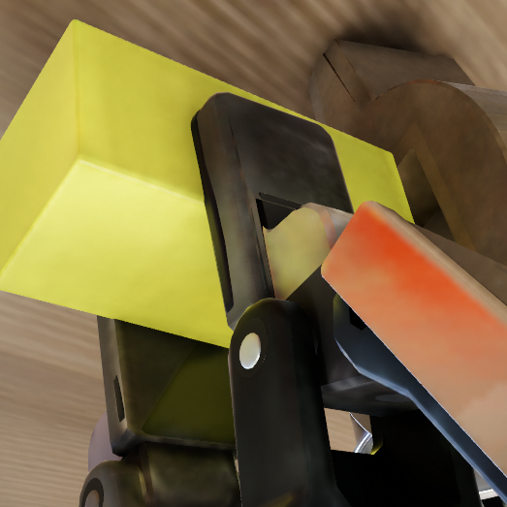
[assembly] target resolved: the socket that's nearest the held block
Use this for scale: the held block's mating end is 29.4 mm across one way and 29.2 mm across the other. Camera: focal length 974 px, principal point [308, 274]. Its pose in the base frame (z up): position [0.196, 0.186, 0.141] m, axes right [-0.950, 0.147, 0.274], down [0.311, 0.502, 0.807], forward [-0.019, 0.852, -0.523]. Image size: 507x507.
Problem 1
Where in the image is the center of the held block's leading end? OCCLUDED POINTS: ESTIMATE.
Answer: [359, 262]
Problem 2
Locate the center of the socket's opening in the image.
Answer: [399, 265]
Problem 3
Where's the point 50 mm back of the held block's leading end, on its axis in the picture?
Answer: [94, 175]
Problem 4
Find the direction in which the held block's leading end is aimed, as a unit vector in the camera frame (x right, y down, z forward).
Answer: [0.80, 0.25, 0.54]
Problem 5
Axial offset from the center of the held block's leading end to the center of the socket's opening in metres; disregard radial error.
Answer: 0.0089 m
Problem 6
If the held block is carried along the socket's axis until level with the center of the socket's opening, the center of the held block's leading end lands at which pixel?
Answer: [401, 264]
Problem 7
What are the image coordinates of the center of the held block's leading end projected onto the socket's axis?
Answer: [357, 264]
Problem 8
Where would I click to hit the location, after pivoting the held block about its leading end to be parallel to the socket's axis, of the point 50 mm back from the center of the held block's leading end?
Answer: [75, 253]
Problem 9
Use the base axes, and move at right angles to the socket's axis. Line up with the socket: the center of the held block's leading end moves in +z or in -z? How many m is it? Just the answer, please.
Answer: -z, 0.0002 m
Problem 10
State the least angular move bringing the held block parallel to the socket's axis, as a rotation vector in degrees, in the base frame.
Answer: [-4, -7, 11]
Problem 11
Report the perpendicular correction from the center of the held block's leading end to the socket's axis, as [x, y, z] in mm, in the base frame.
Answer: [0.3, 0.5, -0.2]
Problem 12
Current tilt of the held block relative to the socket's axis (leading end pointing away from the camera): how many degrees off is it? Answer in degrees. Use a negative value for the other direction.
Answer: 4
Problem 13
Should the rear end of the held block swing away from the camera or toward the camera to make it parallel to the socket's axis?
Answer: Away
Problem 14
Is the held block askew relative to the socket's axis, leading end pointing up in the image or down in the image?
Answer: Down
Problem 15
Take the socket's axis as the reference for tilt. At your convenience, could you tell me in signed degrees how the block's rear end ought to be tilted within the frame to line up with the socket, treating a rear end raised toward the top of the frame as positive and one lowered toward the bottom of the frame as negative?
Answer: -13°
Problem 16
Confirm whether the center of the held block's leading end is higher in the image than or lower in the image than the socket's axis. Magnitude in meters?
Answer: Higher, 0.0002 m
